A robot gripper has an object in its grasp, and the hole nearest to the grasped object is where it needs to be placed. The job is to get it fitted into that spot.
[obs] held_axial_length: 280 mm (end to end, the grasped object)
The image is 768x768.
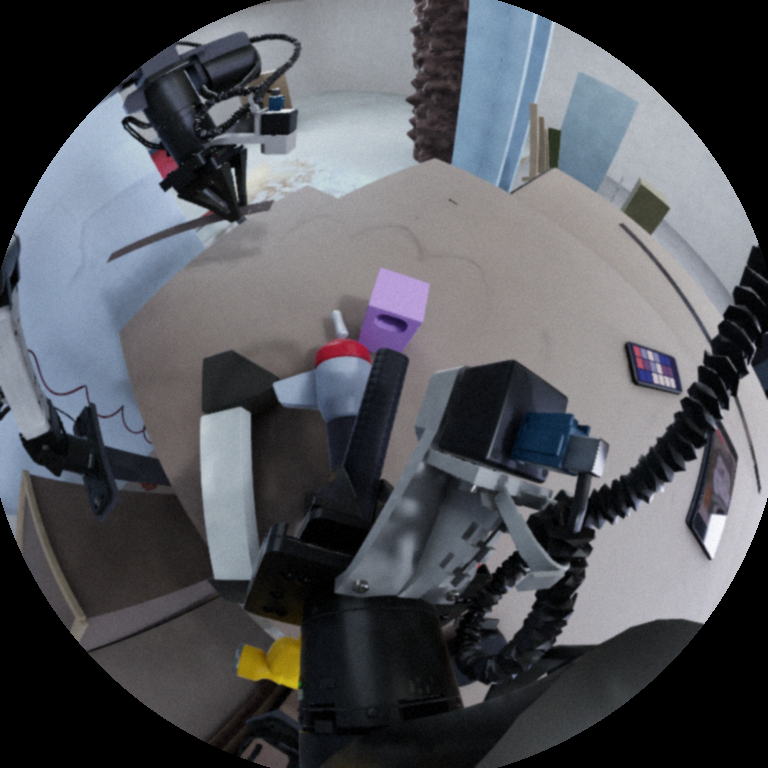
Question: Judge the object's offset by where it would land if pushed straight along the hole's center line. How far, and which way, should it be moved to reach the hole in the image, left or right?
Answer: 8.1 mm left

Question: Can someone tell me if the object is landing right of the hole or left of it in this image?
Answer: It's landing right of it.

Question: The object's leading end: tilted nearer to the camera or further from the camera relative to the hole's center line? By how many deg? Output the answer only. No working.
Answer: 10° further

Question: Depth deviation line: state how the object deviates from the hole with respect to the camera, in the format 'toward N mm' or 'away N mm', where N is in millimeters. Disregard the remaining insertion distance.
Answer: toward 8.3 mm

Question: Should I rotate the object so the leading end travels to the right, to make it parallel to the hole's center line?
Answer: No

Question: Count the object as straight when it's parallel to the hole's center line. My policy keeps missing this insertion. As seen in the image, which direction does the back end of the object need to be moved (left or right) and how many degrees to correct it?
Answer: Right, 2 degrees

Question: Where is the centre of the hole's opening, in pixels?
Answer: (390, 323)

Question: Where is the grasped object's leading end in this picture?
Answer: (392, 356)

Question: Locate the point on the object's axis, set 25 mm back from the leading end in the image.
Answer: (385, 381)

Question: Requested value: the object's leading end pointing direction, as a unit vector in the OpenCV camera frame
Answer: [0.23, -0.84, 0.49]

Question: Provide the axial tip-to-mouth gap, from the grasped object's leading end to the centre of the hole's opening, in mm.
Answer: 36.8

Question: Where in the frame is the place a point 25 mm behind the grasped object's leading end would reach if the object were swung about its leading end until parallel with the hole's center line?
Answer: (386, 383)

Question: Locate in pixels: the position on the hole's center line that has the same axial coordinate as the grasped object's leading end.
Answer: (382, 358)

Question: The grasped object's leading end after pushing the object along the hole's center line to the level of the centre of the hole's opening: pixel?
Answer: (400, 321)
